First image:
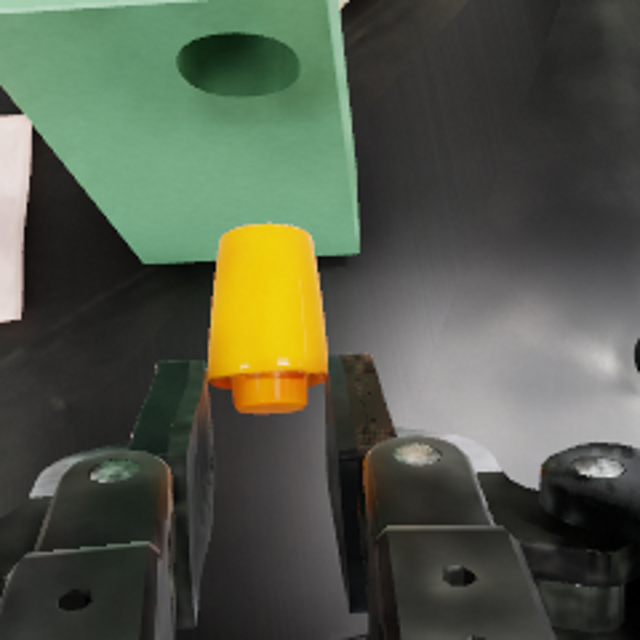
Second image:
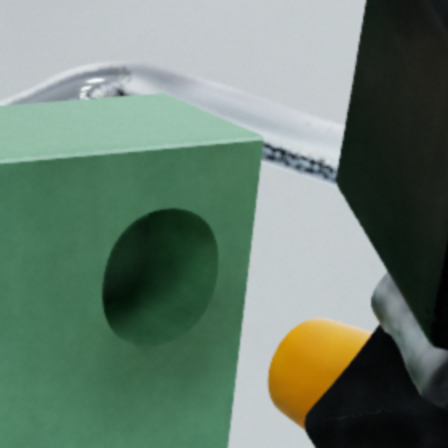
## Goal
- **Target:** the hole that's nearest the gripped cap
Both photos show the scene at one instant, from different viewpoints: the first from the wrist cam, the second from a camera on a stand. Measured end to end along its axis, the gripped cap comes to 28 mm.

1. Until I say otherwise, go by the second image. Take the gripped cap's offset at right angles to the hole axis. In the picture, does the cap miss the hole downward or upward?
It misses downward in the picture.
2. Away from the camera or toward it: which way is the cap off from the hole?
away
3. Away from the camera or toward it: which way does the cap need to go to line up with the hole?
toward
